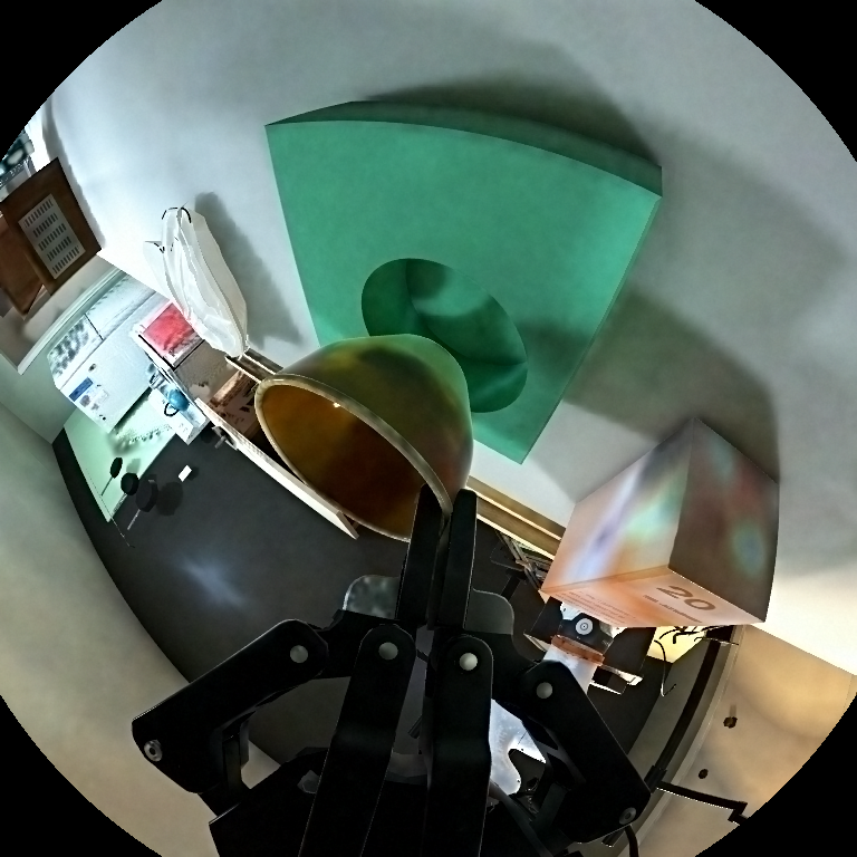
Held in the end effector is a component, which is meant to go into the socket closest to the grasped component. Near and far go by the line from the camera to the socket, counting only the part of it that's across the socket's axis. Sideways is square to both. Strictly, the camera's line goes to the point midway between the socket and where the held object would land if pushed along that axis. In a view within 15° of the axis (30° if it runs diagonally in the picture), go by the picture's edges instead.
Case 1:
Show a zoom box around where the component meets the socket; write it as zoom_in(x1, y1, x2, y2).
zoom_in(230, 150, 650, 570)
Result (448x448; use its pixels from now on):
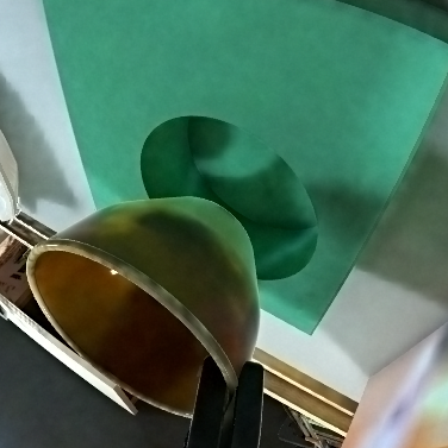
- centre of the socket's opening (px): x=220, y=207
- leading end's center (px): x=207, y=239
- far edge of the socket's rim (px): x=188, y=247
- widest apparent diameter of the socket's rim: 204 px
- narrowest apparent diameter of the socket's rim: 128 px
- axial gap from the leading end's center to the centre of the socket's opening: 3.2 mm
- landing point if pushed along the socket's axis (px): x=211, y=234

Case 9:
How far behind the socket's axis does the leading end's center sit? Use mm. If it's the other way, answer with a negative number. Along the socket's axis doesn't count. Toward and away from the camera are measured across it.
15.3

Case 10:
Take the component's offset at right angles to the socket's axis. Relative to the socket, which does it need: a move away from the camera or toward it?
toward

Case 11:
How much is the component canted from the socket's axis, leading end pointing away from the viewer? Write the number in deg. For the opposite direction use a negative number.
9

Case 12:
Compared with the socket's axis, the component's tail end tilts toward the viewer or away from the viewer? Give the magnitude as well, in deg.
toward, 9°
